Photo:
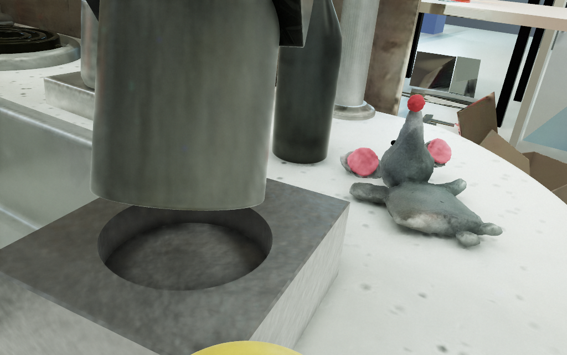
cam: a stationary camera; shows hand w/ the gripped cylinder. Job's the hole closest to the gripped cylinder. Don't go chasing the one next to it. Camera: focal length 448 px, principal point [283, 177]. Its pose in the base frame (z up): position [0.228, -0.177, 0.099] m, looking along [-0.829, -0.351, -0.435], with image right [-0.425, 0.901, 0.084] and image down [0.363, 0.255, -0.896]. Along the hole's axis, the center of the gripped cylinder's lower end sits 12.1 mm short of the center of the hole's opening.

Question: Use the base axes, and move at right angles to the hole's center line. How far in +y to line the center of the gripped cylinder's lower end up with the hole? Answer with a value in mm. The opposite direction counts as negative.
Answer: +1.7
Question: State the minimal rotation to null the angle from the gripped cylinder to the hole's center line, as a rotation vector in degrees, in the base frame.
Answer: [-8, 18, 0]
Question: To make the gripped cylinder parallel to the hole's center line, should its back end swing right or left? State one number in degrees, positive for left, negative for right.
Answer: +5
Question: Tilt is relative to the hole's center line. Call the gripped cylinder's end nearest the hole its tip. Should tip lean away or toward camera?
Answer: away
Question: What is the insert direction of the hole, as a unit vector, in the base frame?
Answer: [0.00, 0.00, -1.00]
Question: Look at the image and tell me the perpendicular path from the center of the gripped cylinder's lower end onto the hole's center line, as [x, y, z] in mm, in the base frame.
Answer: [-0.8, 1.7, 0.0]
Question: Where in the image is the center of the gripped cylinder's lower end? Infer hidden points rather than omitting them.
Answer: [180, 194]
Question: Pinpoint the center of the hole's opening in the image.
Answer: [188, 234]
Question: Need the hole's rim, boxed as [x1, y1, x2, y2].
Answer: [97, 194, 272, 290]
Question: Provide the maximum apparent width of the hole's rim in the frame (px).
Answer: 175 px
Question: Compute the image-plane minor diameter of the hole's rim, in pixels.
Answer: 96 px
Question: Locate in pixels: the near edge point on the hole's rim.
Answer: [189, 290]
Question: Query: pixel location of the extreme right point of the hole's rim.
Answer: [271, 230]
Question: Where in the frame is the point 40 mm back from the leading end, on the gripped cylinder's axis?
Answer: [191, 35]
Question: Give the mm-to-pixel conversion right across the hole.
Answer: 3.8
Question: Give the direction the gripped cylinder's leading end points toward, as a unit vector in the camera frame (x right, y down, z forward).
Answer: [-0.09, 0.99, 0.10]
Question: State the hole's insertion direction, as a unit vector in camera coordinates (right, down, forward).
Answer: [-0.08, 0.90, 0.44]
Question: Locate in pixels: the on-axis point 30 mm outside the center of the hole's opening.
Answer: [187, 129]
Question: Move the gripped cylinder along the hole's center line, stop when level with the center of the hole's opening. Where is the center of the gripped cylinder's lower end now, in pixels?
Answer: [181, 233]
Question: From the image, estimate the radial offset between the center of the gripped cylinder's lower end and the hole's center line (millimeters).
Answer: 1.9 mm
